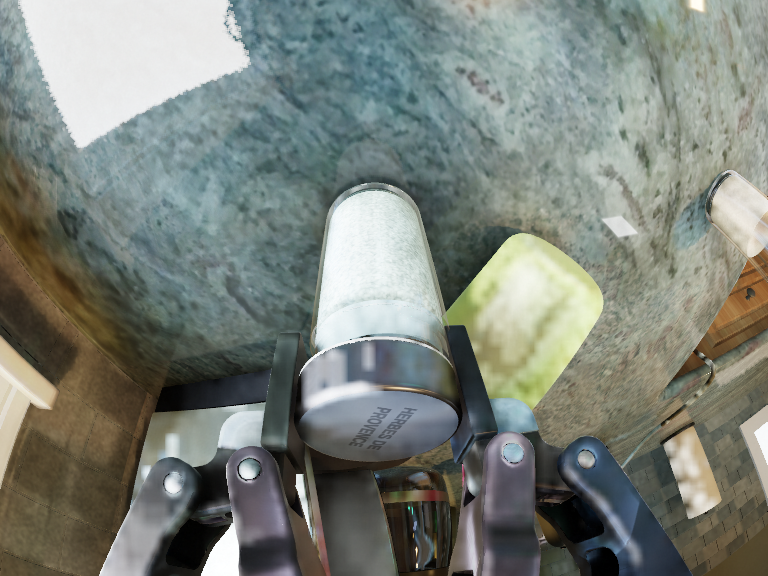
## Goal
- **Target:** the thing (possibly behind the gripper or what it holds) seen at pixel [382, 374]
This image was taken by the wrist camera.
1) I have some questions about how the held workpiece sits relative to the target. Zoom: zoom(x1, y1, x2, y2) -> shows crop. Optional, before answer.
zoom(240, 280, 490, 530)
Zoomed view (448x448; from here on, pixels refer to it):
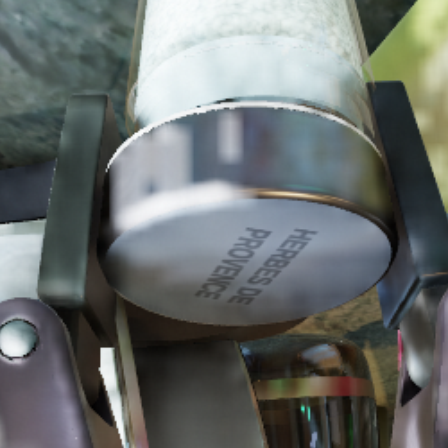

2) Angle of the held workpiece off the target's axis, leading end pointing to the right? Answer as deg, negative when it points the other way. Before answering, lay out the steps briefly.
Leading end at (244, 193)
10 mm back along its center line: (247, 248)
If it were straight, that would be at (247, 250)
The difference has a component of 0.4 px to the left
At about 6.7 px/mm, that's 0.4 / 6.7 = 0.1 mm
Its rear end leans asin(0.1 / 10) = 1° that way, so its leading end points to the right
Answer: 1

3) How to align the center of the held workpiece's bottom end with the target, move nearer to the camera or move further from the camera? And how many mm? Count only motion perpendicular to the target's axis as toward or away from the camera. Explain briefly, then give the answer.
Leading end at (244, 193), target at (255, 169)
Gap along the axis ≈ 4.3 mm
Pushed straight on, it lands at (243, 171)
Its miss has a component of 0.5 px further from the camera
Scale that way ≈ 3.22 px/mm
Offset = 0.5 / 3.22 = 0.2 mm
Answer: Nearer, 0.2 mm

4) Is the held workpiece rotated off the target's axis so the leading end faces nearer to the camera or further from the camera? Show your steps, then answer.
If it were straight, the held workpiece would be seen about 60° from end-on
It's seen about 57° from end-on
Its rear end leans 60 - 57 = 3° nearer to the camera, so its leading end points further from the camera
Answer: Further
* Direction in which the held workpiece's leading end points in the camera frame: [-0.05, -0.63, 0.77]
